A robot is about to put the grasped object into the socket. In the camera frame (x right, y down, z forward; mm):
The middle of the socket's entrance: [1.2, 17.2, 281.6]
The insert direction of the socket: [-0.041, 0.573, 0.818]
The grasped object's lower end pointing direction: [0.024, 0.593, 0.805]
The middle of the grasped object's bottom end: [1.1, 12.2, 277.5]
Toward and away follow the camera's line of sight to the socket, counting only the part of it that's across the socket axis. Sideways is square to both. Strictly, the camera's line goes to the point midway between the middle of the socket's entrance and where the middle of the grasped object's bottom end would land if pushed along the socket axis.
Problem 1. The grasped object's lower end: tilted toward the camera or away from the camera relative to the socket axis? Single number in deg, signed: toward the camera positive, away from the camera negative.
1

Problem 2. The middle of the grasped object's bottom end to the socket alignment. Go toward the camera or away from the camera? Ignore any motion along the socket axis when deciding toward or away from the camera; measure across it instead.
Toward

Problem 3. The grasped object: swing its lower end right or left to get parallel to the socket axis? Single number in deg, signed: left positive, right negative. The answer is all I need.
4
